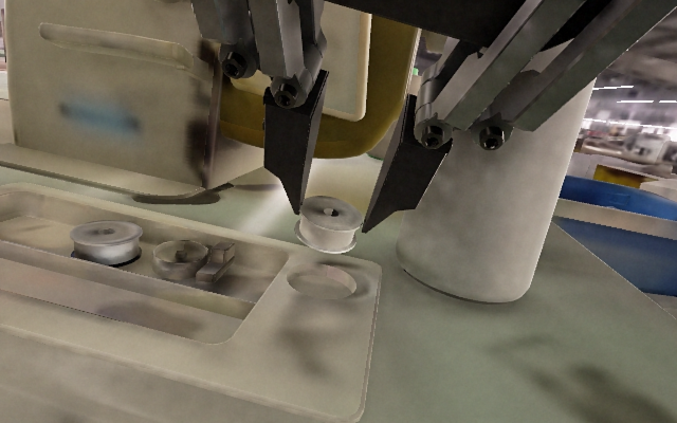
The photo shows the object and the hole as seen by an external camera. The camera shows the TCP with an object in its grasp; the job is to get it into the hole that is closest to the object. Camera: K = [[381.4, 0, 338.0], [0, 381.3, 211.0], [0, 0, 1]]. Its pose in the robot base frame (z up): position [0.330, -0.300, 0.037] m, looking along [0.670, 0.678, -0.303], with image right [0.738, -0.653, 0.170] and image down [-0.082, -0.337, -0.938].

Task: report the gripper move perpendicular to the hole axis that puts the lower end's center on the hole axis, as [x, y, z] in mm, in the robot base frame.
[-7.1, -9.6, 0.0]

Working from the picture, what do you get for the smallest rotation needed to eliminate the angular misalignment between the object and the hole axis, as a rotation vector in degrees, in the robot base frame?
[-12, 4, 0]

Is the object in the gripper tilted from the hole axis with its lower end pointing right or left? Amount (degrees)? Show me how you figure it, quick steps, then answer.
Lower end at [325, 234]
10 mm back along its center line: [331, 213]
If it were straight, that would be at [329, 211]
The difference has a component of 2.1 px right
At about 2.53 px/mm, that's 2.1 / 2.53 = 0.8 mm
Its rear end leans asin(0.8 / 10) = 5° that way, so its lower end points left
Answer: left, 5°

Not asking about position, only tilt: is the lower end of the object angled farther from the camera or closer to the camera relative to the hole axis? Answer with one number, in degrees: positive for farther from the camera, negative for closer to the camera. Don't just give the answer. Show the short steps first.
If it were straight, the object would be seen about 69° from end-on
It's seen about 57° from end-on
Its rear end leans 69 - 57 = 12° closer to the camera, so its lower end points farther from the camera
Answer: 12

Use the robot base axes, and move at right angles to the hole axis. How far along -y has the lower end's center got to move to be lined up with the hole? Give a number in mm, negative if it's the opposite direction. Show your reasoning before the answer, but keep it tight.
Move right ≈ 1.5 mm, along [0.72, -0.69, 0.00]
Move farther from the camera ≈ -11.8 mm, along [0.69, 0.72, 0.00]
y: 1.5 × -0.69 + -11.8 × 0.72 = -9.5 mm
Answer: 9.5

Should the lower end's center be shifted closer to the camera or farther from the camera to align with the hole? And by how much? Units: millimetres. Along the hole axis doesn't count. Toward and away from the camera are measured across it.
closer, 11.8 mm

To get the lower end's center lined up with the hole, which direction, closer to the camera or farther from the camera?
closer

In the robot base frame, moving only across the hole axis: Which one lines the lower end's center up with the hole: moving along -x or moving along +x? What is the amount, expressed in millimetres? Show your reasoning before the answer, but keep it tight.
Move right ≈ 1.5 mm, along [0.72, -0.69, 0.00]
Move farther from the camera ≈ -11.8 mm, along [0.69, 0.72, 0.00]
x: 1.5 × 0.72 + -11.8 × 0.69 = -7.1 mm
Answer: -x, 7.1 mm

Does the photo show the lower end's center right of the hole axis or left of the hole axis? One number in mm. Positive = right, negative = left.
-1.5

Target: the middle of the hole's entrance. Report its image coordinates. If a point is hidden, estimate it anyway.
[321, 279]

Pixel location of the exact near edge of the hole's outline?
[318, 298]

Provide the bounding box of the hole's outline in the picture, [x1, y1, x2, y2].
[286, 263, 356, 299]

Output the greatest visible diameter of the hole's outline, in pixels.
71 px

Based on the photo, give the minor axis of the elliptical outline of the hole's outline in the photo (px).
34 px

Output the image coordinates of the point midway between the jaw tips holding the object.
[329, 219]

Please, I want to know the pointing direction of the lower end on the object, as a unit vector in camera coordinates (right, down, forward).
[-0.24, 0.84, 0.48]

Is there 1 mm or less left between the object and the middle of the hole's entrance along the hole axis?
no

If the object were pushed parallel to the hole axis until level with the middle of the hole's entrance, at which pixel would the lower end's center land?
[320, 265]
